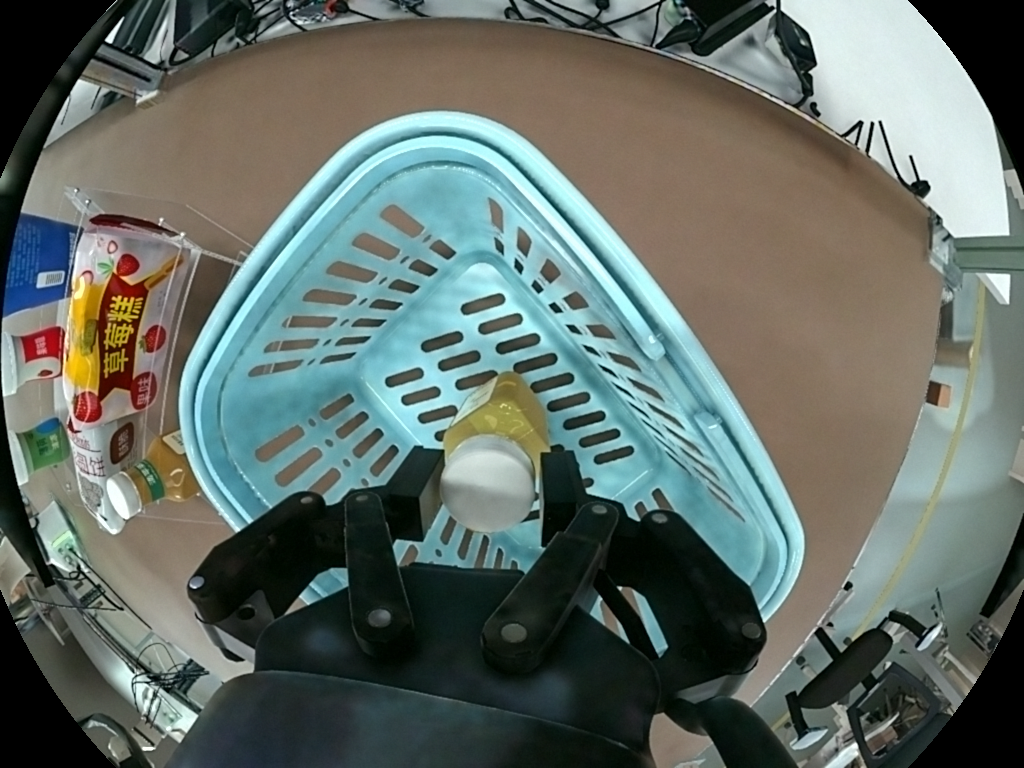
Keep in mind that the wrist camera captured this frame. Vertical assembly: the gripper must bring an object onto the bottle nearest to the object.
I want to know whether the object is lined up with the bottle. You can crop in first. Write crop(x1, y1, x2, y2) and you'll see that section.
crop(400, 360, 610, 570)
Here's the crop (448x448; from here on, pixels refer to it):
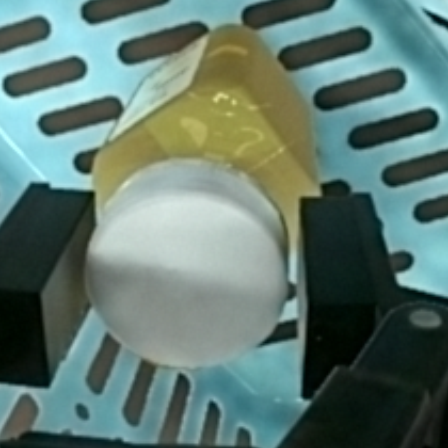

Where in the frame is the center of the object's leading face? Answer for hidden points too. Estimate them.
[193, 246]

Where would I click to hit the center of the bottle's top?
[178, 309]

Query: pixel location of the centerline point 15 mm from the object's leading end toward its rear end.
[185, 281]

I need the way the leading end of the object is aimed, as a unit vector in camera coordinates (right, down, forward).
[0.04, -0.21, 0.98]

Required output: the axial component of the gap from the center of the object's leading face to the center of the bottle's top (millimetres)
5.0 mm

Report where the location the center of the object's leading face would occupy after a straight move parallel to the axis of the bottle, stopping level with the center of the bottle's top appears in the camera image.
[195, 236]

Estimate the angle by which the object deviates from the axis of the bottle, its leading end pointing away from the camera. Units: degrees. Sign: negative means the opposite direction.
0

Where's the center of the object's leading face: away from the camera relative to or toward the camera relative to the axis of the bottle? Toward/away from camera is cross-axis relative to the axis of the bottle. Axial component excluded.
Toward

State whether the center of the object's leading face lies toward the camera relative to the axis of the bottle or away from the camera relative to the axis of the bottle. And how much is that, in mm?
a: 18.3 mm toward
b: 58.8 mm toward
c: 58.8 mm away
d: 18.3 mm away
a
